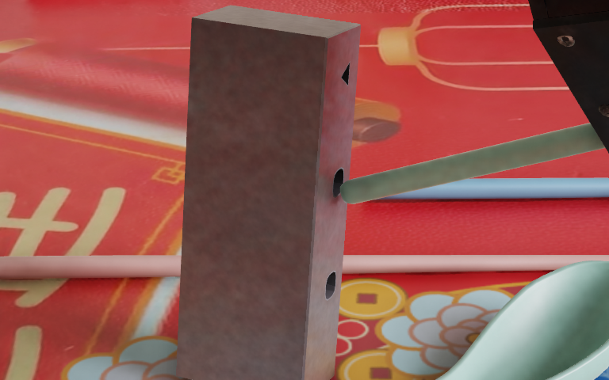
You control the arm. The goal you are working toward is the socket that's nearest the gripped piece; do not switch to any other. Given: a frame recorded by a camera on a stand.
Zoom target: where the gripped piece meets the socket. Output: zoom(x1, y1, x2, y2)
zoom(300, 140, 420, 260)
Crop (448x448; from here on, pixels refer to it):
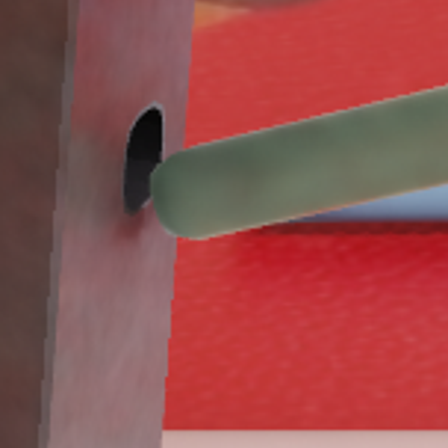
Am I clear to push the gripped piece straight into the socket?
No. Tilt the gripped piece's back end 17 deg toward the bottom of the picture and 25 deg further from the camera, pivoting on its leading end. Move the gripped piece 2.3 mm toward the top of the picture and 0.9 mm further from the camera. Then push it straight in.
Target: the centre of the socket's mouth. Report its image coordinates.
(143, 158)
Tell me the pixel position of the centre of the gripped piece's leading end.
(169, 199)
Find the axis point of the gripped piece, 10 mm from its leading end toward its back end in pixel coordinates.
(279, 173)
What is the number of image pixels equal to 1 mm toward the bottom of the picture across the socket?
15.1
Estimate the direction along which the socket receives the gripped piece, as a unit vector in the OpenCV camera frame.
[-0.92, -0.17, 0.36]
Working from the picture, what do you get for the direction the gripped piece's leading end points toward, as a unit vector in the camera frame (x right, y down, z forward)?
[-0.70, 0.17, 0.70]
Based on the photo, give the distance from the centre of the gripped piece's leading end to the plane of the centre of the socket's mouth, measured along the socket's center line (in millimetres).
2.6
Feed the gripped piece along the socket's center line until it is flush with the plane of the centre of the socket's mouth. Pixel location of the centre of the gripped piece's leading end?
(132, 192)
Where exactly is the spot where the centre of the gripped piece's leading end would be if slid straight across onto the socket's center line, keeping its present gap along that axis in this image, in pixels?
(180, 165)
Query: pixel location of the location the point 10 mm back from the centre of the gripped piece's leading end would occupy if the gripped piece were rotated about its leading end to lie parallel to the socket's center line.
(310, 225)
